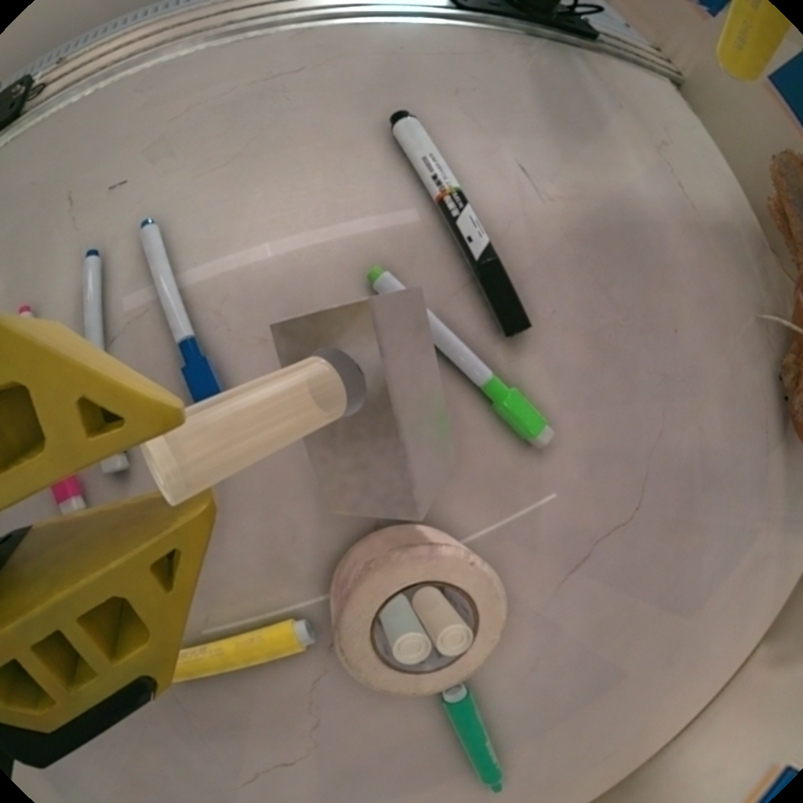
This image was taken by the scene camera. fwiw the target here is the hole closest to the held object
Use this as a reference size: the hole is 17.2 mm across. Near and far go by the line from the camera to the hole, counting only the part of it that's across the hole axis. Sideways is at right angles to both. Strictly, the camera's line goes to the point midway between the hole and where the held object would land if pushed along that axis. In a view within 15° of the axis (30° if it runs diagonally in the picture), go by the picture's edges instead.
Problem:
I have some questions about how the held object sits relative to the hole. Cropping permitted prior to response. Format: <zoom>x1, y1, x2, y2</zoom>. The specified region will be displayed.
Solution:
<zoom>50, 190, 400, 540</zoom>
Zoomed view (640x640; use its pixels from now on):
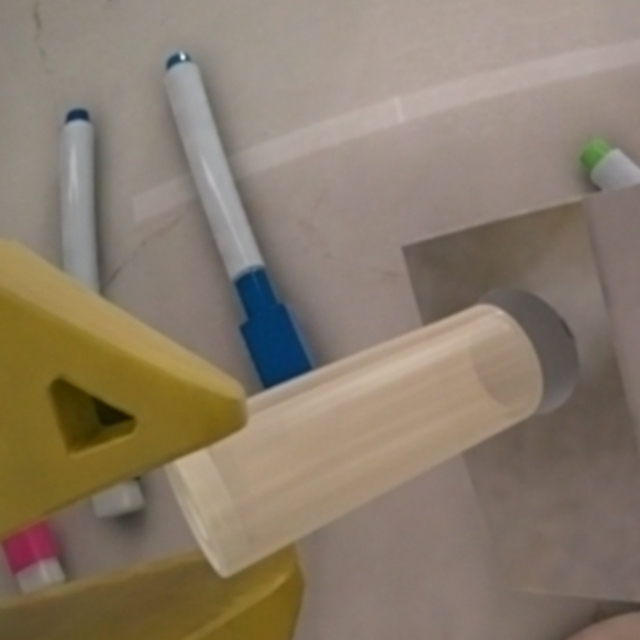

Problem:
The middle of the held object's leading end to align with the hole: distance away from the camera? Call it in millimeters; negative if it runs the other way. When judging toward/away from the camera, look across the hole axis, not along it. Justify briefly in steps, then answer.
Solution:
Leading end at (500, 363), hole at (518, 353)
Gap along the axis ≈ 4.0 mm
Pushed straight in, it lands at (517, 352)
Its miss has a component of 0.6 px further from the camera
Scale that way ≈ 6.13 px/mm
Offset = 0.6 / 6.13 = 0.1 mm
So: -0.1

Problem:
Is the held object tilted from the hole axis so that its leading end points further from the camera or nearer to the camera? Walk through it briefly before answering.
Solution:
If it were straight, the held object would be seen about 40° from end-on
It's seen about 55° from end-on
Its rear end leans 55 - 40 = 15° further from the camera, so its leading end points nearer to the camera
So: Nearer

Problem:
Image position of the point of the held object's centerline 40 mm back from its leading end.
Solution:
(197, 505)

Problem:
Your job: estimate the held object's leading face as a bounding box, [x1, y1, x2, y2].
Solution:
[463, 303, 543, 418]

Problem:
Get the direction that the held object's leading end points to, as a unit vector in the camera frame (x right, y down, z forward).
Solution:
[0.62, -0.36, 0.70]

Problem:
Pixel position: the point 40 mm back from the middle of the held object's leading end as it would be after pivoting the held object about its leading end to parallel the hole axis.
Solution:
(241, 523)

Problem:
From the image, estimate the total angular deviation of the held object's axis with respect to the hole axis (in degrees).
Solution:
16°
